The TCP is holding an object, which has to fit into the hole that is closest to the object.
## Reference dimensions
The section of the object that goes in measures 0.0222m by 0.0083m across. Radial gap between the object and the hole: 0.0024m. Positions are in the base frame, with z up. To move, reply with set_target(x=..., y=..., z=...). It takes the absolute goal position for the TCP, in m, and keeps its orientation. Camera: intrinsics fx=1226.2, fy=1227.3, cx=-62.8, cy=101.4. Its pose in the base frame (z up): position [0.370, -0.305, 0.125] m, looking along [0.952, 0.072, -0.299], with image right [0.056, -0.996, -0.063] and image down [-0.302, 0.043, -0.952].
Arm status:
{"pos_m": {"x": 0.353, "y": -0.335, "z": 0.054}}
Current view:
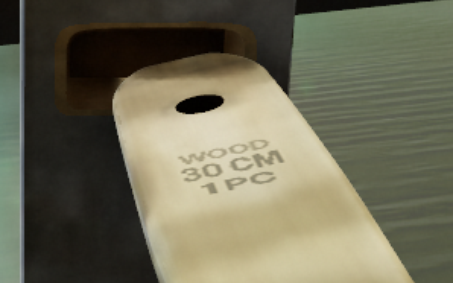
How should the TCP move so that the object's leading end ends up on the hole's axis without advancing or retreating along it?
set_target(x=0.353, y=-0.332, z=0.055)
